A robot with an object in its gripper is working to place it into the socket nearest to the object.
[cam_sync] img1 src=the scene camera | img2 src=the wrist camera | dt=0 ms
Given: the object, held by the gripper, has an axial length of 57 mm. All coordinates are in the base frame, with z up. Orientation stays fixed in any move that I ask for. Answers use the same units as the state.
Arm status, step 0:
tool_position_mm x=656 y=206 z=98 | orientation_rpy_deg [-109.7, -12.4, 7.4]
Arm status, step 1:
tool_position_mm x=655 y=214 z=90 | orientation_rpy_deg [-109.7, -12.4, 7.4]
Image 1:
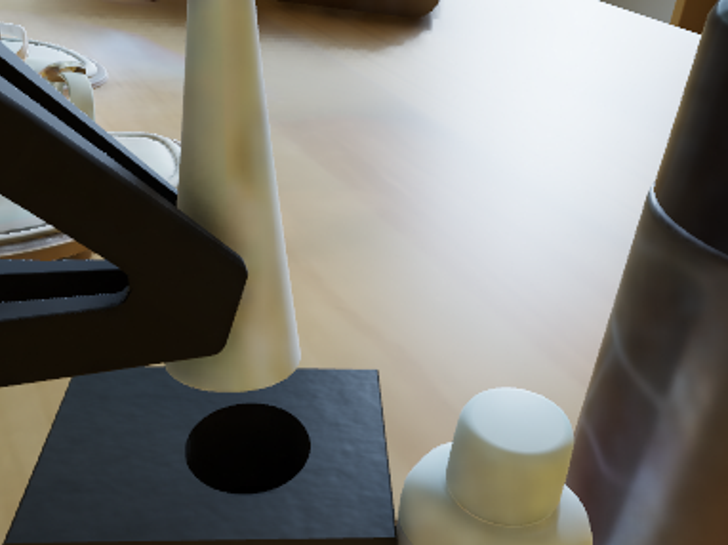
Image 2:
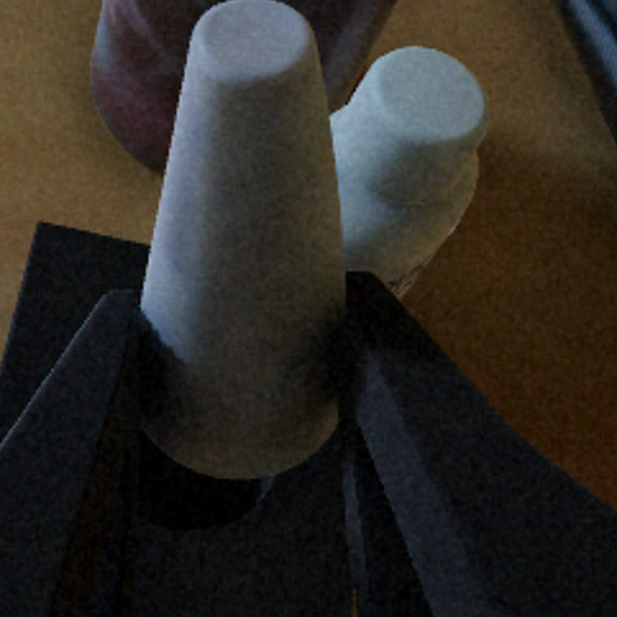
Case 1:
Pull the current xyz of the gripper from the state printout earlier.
x=655 y=214 z=90

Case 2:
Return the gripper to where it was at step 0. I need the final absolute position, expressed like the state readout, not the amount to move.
x=656 y=206 z=98
